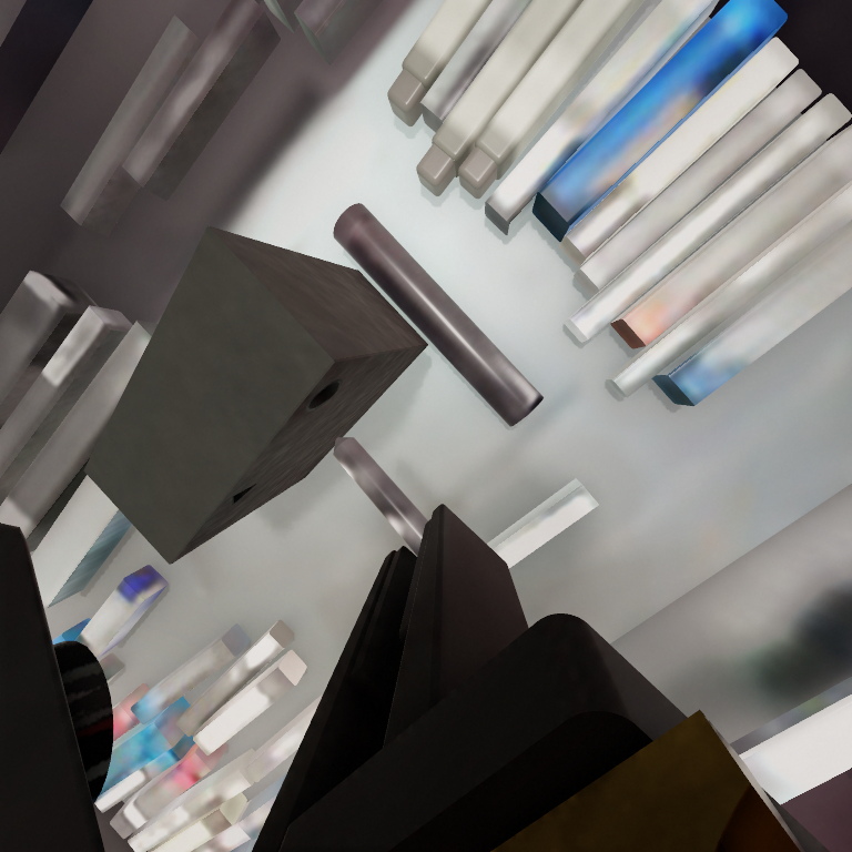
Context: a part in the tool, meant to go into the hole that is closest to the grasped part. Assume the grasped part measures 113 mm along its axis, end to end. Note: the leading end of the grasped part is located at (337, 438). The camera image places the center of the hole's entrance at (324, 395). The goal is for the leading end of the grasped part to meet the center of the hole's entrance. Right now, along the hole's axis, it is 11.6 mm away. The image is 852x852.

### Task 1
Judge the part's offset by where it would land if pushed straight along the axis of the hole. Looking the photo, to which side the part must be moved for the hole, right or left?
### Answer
Right
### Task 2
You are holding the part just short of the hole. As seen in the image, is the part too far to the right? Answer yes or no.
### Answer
No
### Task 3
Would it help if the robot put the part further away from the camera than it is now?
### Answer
No
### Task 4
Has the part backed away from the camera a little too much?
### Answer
Yes
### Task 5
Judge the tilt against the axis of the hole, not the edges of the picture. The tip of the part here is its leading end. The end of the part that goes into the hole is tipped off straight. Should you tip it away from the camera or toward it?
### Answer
toward
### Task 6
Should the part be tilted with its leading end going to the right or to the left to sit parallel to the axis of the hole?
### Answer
left
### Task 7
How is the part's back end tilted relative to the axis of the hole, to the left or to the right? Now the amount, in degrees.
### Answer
2° left
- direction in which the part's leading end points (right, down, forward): [-0.67, -0.70, 0.24]
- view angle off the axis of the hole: 75°
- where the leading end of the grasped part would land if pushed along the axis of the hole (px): (310, 409)
